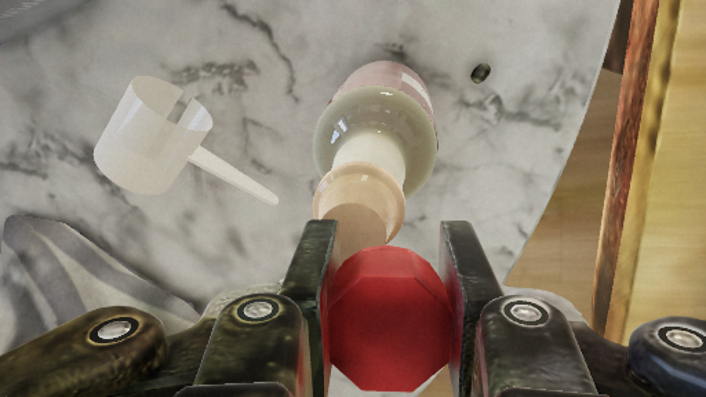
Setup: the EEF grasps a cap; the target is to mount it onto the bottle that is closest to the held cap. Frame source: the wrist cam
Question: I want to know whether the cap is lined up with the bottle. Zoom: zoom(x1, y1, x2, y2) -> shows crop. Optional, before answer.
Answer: zoom(260, 157, 500, 397)
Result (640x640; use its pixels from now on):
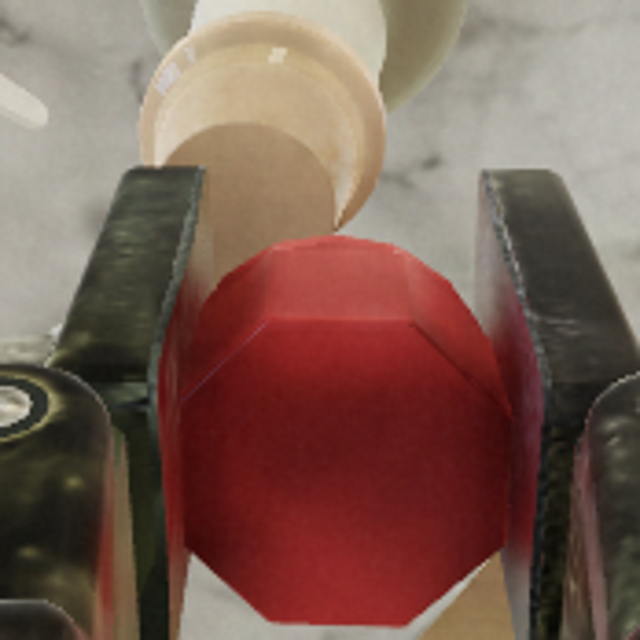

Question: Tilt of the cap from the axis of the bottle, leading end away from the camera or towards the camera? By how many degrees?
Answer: away, 5 degrees

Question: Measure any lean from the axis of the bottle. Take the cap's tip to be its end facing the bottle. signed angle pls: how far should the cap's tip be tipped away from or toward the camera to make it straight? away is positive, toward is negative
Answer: -5°
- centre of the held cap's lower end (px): (335, 380)
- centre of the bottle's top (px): (243, 209)
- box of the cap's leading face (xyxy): [180, 233, 491, 520]
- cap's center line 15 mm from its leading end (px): (338, 480)
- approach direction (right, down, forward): [0.10, -0.34, 0.94]
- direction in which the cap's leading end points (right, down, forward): [0.04, -0.27, 0.96]
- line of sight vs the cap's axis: 26 degrees
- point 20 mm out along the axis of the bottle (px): (218, 307)
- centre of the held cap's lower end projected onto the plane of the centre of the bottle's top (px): (347, 230)
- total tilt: 5 degrees
